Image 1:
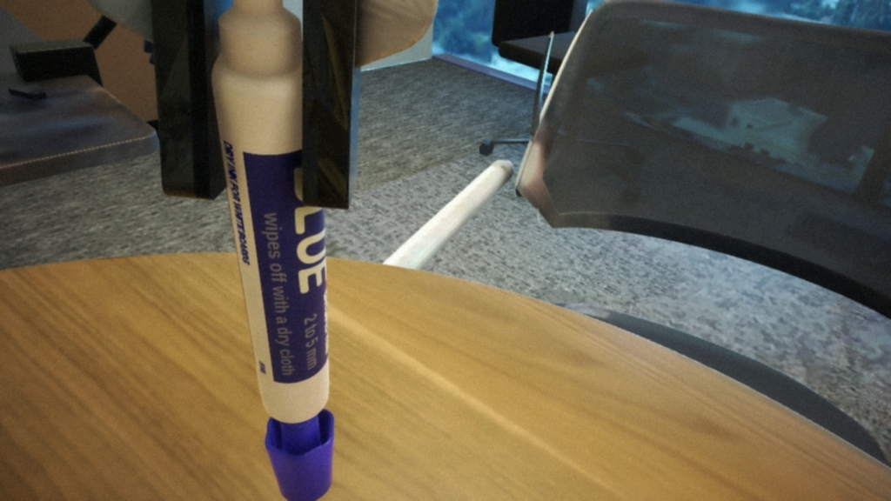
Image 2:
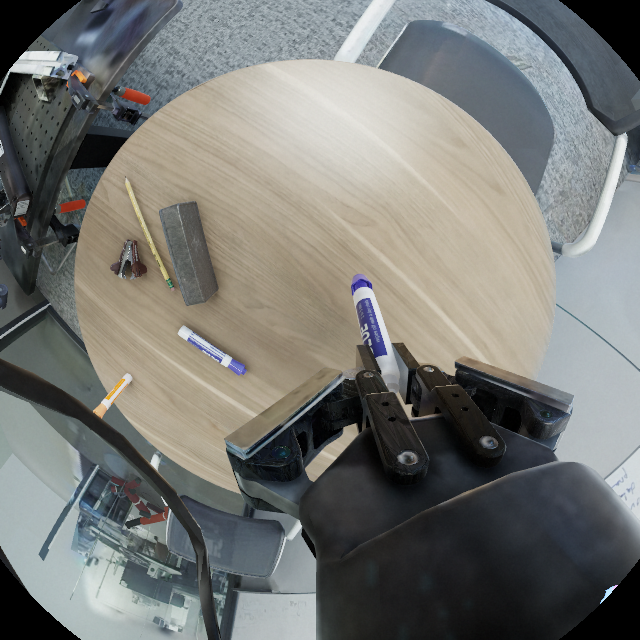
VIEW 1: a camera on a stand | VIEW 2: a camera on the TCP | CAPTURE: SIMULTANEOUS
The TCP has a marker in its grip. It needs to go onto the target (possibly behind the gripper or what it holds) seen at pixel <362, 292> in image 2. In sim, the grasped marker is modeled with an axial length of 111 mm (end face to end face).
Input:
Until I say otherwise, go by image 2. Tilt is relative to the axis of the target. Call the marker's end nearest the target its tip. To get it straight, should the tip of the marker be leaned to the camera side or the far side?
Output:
Lean it 9.7° to the far side.
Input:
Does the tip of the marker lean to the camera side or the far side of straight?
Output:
It leans to the camera side, by 9.7°.
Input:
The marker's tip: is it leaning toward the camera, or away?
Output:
toward
